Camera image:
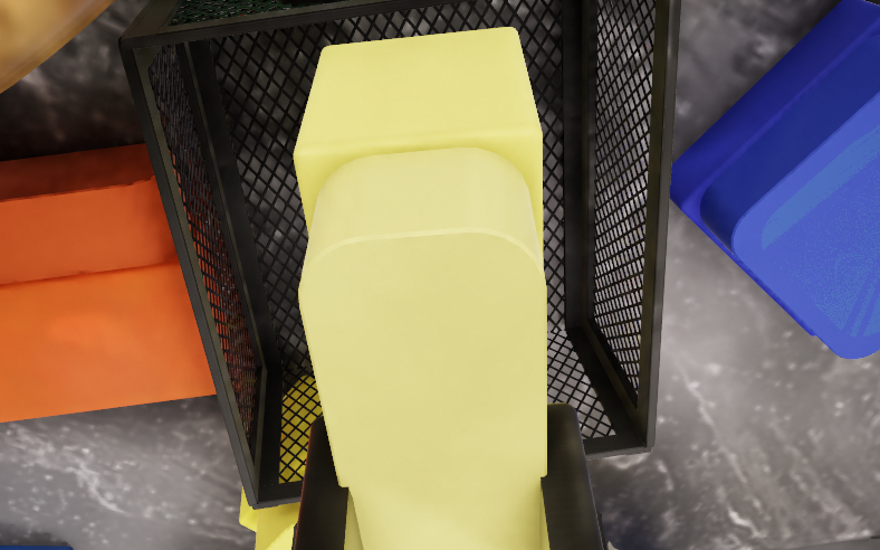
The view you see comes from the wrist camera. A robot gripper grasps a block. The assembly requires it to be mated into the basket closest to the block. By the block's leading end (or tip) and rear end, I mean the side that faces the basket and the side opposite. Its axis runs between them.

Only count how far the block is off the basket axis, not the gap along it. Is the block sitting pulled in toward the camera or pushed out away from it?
Pulled in toward the camera, 4.7 mm.
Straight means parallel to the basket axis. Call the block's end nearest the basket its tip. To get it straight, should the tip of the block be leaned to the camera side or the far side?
Lean it 5° to the far side.
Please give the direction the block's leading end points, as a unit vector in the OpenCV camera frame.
[0.03, -0.63, 0.78]
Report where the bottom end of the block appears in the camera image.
(441, 284)
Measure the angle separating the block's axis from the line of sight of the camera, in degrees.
34
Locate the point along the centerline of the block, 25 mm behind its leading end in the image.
(443, 367)
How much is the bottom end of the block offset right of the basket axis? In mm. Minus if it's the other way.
1.8
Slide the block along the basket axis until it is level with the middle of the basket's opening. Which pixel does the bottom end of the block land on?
(433, 257)
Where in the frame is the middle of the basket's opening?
(430, 279)
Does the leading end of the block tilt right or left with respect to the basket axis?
Right
